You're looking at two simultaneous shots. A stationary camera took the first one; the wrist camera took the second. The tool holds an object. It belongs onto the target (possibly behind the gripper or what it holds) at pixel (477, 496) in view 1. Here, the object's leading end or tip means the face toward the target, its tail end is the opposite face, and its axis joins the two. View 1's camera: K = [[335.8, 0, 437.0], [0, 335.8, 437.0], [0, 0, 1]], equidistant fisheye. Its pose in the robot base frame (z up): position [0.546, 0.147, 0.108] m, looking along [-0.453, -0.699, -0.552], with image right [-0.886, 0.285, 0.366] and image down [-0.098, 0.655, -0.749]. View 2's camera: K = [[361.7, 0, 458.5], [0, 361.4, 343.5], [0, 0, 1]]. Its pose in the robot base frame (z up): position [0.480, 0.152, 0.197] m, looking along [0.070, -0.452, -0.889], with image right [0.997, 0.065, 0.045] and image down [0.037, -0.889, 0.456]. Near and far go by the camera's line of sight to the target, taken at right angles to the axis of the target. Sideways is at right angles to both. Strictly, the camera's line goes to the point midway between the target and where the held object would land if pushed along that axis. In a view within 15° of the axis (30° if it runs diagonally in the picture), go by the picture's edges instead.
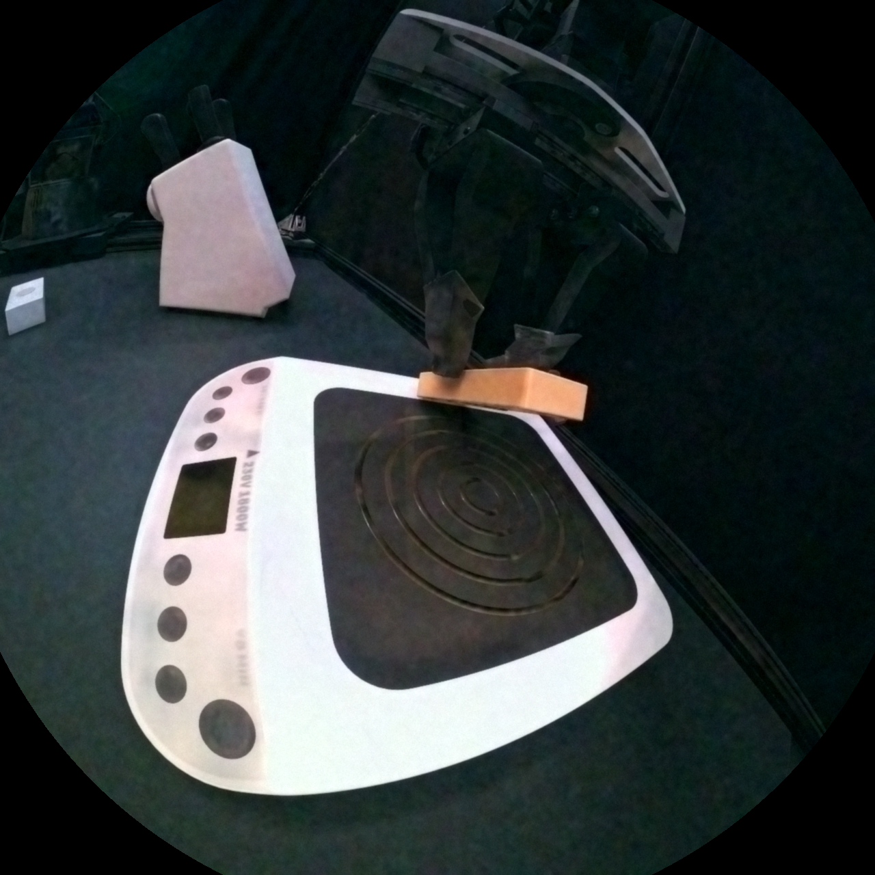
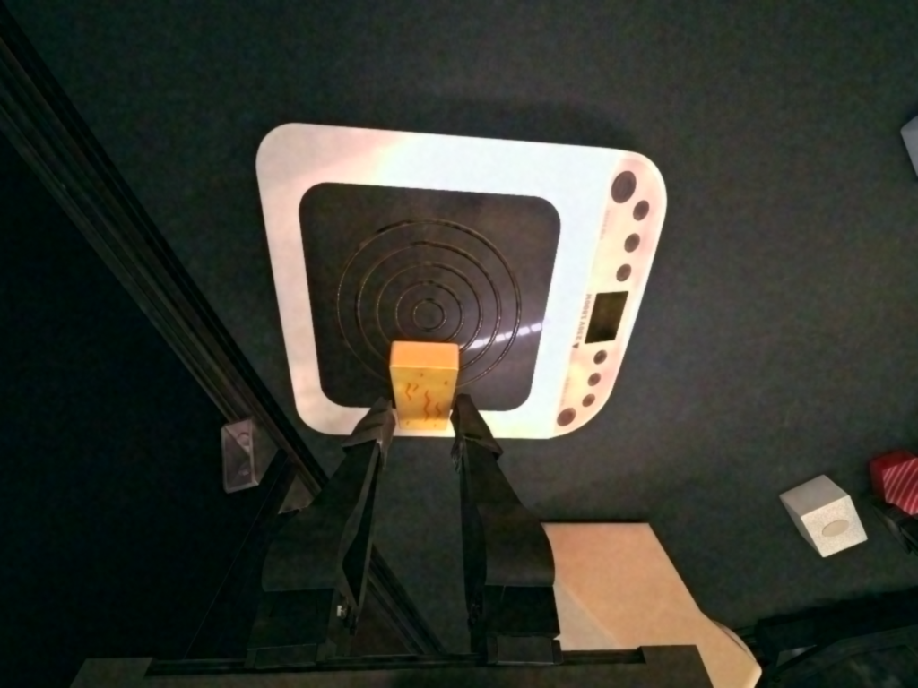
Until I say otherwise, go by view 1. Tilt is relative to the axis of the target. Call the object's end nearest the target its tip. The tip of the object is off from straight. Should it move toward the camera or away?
away
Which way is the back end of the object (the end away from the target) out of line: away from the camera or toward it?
Away from the camera
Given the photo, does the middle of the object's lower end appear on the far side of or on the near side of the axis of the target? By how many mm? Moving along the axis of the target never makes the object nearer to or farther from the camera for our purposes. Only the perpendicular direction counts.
Far side, 20.6 mm
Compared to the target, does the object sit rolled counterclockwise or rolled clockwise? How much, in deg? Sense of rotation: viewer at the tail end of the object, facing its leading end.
Clockwise, 1°
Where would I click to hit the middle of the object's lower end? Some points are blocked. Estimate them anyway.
(483, 407)
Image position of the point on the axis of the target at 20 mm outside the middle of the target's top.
(505, 454)
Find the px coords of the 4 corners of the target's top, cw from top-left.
(274, 354), (529, 400), (685, 628), (270, 800)
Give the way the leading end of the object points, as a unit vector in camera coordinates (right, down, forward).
[-0.16, 0.98, 0.09]
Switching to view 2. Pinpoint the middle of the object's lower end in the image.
(424, 381)
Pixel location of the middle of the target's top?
(433, 315)
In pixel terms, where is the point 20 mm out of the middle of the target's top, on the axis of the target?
(432, 332)
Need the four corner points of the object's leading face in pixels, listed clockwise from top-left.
(391, 338), (458, 341), (447, 410), (401, 409)
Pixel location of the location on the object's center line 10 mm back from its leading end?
(423, 402)
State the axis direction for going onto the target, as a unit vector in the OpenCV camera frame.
[-0.05, -0.46, 0.89]
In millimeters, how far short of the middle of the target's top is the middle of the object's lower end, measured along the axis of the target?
20.5 mm
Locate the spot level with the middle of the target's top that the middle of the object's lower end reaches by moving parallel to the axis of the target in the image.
(426, 359)
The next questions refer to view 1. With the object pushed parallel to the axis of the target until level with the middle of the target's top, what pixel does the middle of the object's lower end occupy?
(461, 448)
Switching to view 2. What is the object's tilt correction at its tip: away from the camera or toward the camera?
The tip needs 32° away from the camera.
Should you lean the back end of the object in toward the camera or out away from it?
toward
